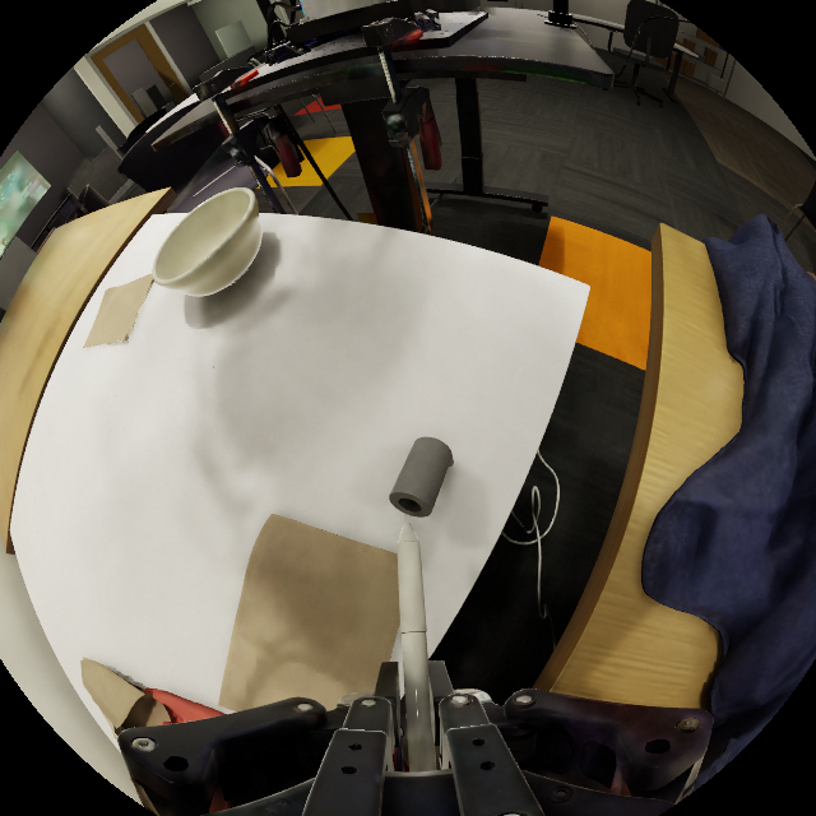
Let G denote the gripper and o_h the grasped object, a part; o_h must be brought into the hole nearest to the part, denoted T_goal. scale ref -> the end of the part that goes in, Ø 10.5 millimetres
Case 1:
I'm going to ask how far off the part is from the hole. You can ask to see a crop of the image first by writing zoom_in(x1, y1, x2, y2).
zoom_in(330, 450, 480, 600)
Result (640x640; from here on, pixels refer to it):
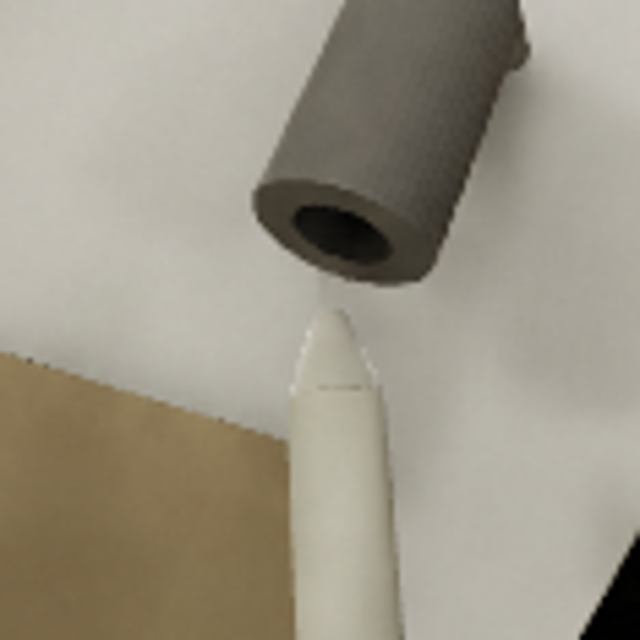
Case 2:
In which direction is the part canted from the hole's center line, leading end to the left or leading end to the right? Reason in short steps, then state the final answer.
Leading end at (330, 314)
30 mm back along its center line: (346, 571)
If it were straight, that would be at (227, 553)
The difference has a component of 115.9 px to the right
At about 9.9 px/mm, that's 115.9 / 9.9 = 11.7 mm
Its tail end leans asin(11.7 / 30) = 23° that way, so its leading end points to the left
Answer: Left
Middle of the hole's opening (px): (341, 235)
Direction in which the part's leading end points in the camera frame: [-0.05, -0.71, 0.71]
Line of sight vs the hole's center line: 63 degrees
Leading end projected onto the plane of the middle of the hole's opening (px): (360, 243)
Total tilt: 23 degrees
